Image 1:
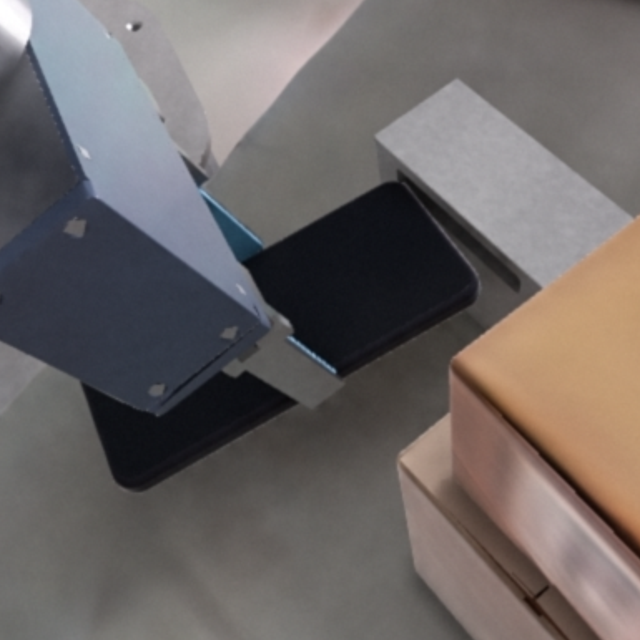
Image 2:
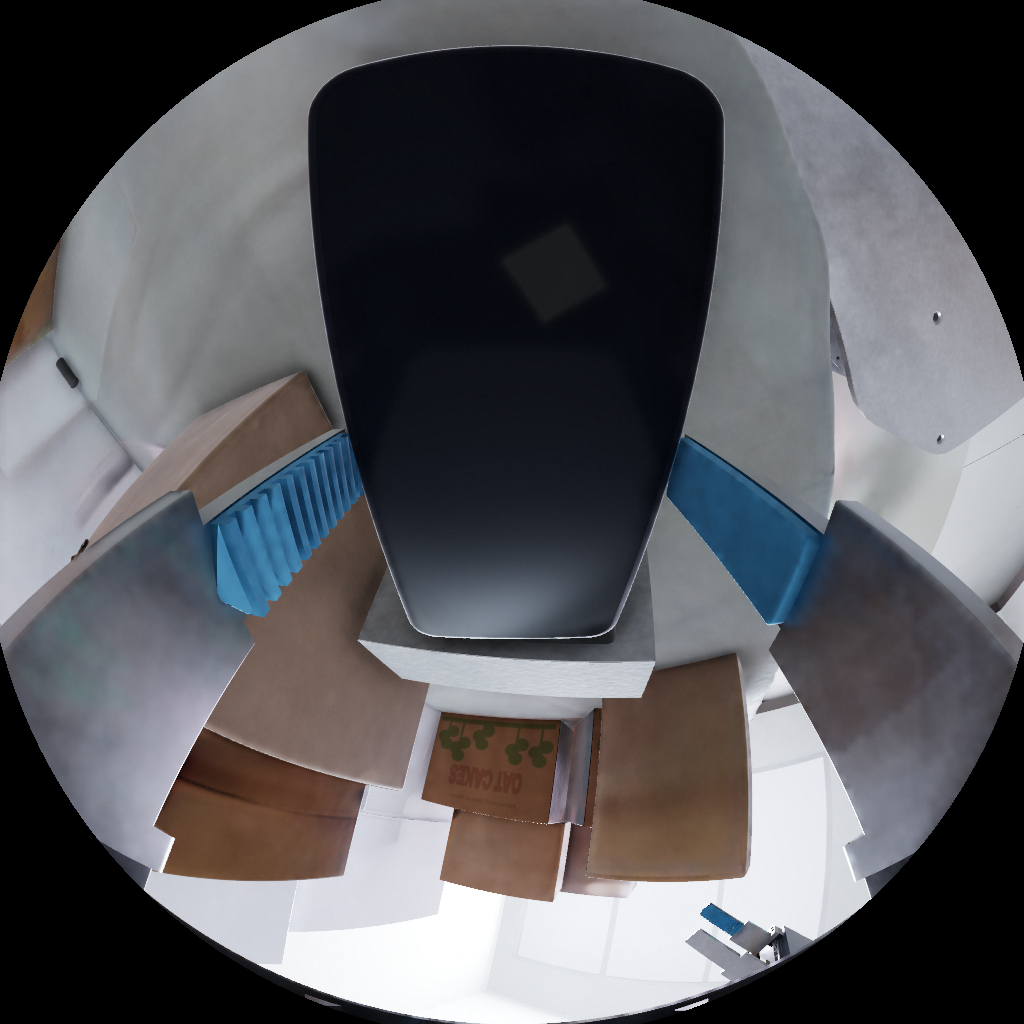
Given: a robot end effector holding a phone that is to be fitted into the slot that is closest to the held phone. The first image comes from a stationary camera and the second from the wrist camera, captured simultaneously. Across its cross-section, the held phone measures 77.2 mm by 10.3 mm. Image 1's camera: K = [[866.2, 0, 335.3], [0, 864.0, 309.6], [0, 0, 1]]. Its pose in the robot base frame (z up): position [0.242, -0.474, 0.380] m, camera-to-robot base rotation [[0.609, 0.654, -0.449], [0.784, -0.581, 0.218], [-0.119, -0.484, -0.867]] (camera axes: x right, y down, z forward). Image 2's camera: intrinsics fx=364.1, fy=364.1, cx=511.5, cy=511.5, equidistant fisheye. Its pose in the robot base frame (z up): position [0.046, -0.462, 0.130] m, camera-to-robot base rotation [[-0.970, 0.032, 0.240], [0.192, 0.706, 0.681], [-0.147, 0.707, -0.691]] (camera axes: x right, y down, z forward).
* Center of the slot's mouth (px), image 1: [455, 229]
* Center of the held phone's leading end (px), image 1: [441, 231]
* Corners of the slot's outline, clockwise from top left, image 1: [396, 166], [521, 279], [519, 295], [397, 184]
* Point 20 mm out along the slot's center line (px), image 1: [420, 254]
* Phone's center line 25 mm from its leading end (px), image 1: [391, 259]
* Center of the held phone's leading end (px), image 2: [513, 629]
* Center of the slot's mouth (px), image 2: [517, 627]
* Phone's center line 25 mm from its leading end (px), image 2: [513, 591]
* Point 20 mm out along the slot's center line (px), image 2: [507, 602]
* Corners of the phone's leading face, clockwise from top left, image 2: [428, 617], [597, 618], [600, 638], [425, 637]
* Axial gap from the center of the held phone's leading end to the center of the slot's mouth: 7.4 mm
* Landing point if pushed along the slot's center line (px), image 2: [516, 638]
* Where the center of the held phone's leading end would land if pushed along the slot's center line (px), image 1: [454, 221]
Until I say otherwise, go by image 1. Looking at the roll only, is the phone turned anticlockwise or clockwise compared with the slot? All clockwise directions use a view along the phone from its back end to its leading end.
Anticlockwise
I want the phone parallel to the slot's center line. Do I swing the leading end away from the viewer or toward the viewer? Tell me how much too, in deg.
9 degrees away
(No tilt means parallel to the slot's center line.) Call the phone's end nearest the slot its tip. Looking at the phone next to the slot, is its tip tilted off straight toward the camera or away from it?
Its tip is tilted off toward the camera.
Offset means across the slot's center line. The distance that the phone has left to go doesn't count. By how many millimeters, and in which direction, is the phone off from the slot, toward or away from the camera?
4.1 mm toward the camera
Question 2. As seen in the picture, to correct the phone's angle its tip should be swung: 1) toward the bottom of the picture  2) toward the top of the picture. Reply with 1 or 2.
2
